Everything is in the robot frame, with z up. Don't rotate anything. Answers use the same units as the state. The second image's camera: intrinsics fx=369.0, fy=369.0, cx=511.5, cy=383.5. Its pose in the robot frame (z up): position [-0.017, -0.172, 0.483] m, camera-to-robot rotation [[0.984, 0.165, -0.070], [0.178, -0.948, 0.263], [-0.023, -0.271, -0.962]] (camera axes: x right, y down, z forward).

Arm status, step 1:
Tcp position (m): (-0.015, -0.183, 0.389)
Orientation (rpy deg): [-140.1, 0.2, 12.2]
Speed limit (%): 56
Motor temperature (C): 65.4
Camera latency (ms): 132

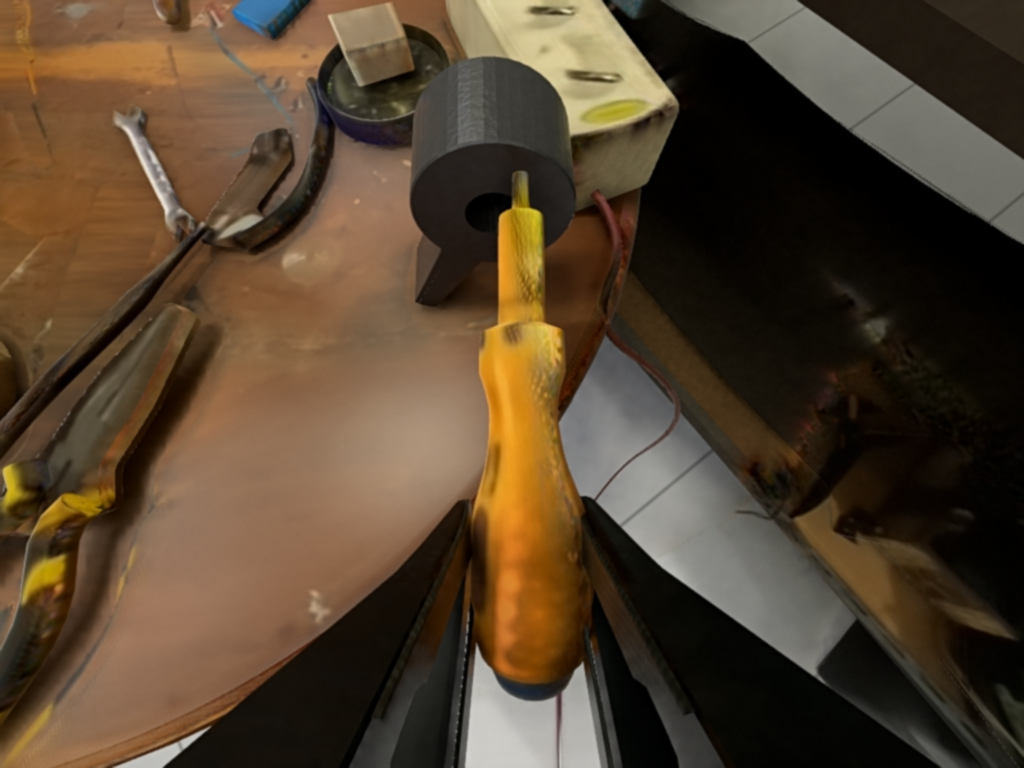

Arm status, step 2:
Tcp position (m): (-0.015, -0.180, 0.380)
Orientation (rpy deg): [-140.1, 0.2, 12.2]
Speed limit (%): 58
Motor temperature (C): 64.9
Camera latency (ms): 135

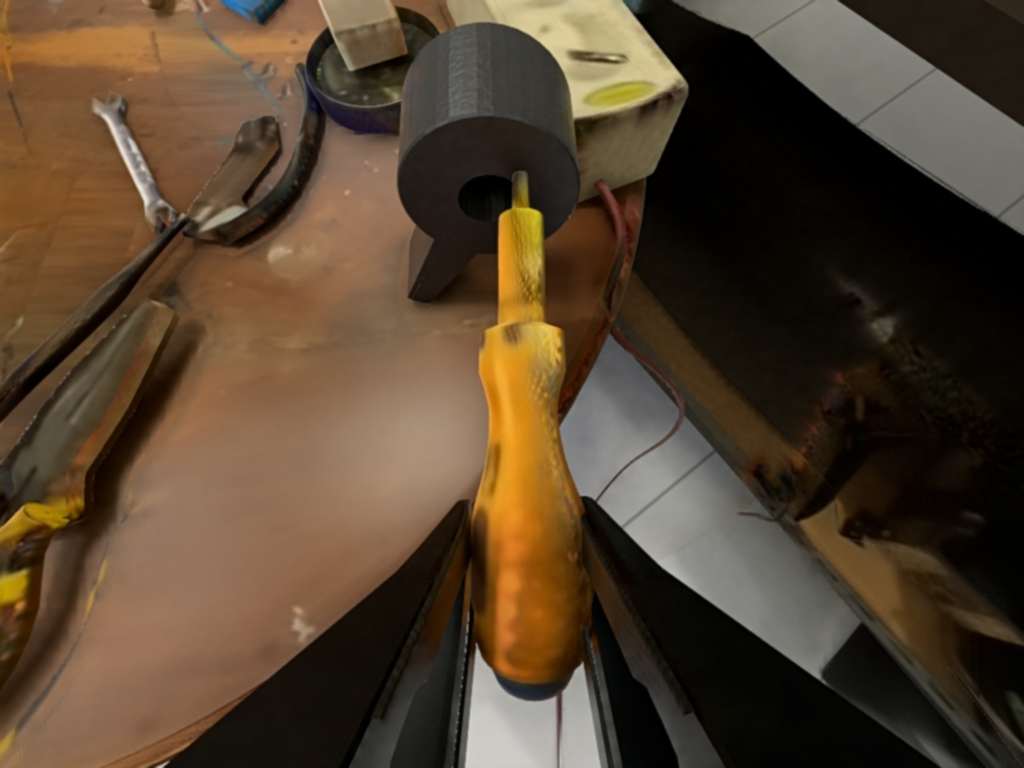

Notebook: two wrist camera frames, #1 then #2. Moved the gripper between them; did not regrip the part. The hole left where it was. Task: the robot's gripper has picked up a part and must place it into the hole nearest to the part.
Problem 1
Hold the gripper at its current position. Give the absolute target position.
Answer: (-0.015, -0.180, 0.380)
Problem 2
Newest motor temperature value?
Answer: 64.9 C
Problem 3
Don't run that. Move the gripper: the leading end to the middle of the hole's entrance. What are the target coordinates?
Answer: (-0.023, -0.181, 0.371)
